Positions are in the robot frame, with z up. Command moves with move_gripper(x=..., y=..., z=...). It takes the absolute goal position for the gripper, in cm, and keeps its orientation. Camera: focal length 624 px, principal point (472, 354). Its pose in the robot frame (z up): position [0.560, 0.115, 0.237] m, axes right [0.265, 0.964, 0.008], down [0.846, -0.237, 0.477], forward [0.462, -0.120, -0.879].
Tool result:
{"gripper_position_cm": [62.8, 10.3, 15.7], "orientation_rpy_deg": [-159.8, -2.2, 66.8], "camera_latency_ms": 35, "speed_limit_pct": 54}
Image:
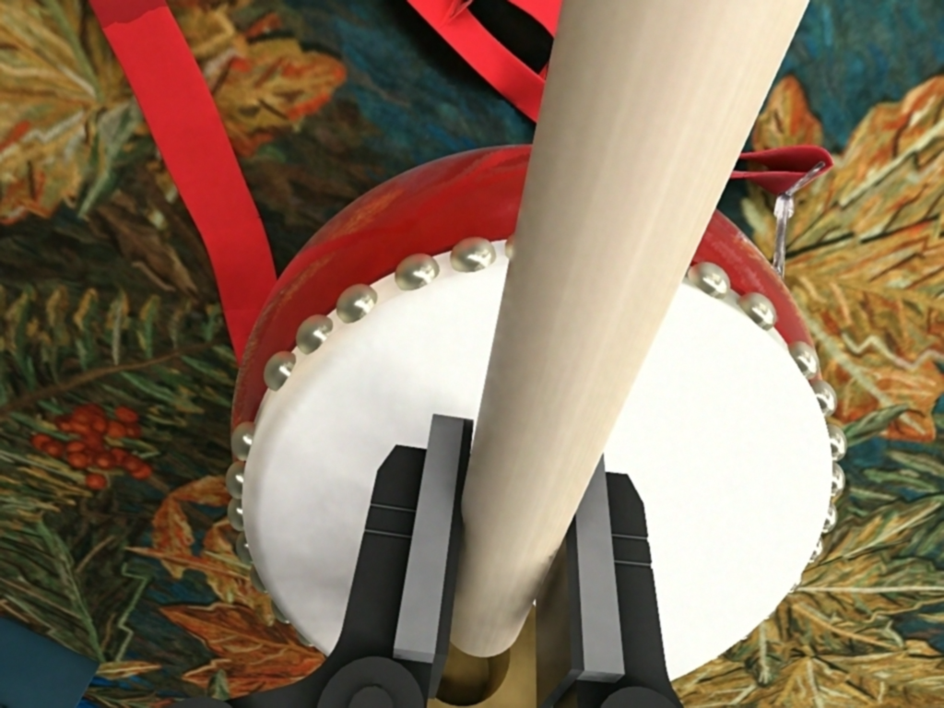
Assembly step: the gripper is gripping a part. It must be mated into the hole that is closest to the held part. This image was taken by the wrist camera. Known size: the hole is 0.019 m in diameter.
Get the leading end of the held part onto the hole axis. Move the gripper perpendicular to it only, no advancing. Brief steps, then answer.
Now at [62.8, 10.3, 15.7]
Move by [0.1, -0.2, 0.4]
x: 62.8 + 0.1 = 62.9
y: 10.3 - 0.2 = 10.1
z: 15.7 + 0.4 = 16.1
Final answer: move_gripper(x=62.9, y=10.1, z=16.1)
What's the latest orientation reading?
[-159.8, -2.2, 66.8]
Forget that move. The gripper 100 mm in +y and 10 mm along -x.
move_gripper(x=61.8, y=20.3, z=15.7)
